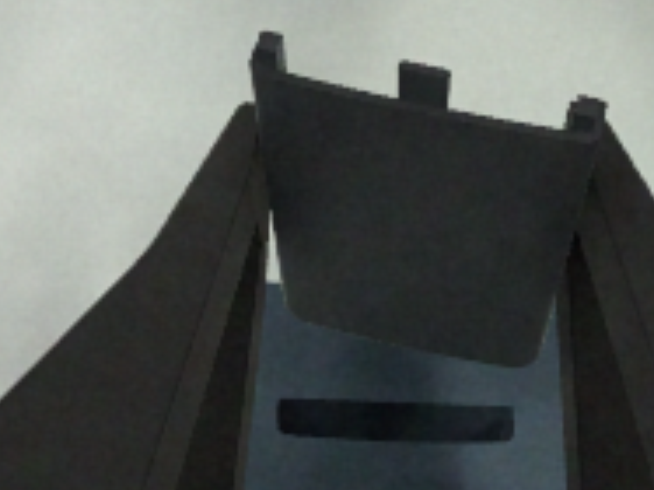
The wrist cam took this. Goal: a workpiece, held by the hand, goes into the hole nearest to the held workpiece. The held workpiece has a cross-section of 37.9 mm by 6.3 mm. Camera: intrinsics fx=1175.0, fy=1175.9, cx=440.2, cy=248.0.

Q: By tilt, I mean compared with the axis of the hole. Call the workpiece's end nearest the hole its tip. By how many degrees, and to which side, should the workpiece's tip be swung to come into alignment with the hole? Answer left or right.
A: 4 degrees, left
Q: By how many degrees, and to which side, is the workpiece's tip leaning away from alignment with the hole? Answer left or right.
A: 4 degrees, right
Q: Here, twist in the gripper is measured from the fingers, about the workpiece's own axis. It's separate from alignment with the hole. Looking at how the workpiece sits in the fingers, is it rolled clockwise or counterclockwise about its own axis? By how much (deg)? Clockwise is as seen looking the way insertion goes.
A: Clockwise, 12 degrees
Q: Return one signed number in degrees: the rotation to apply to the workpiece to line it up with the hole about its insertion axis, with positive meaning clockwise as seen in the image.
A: -13
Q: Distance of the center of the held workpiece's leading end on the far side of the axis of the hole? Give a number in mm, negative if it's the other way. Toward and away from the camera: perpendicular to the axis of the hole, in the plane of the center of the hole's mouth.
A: 3.9
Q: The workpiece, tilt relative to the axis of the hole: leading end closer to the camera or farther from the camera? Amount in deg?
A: Farther, 2 degrees
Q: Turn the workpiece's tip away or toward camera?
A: toward
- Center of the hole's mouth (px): (396, 421)
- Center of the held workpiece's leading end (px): (412, 333)
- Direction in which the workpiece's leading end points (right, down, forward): [-0.05, 0.51, 0.86]
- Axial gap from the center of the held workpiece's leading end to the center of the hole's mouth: 23.4 mm
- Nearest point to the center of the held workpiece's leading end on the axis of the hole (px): (412, 357)
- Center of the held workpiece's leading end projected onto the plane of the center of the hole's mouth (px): (396, 399)
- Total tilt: 5 degrees
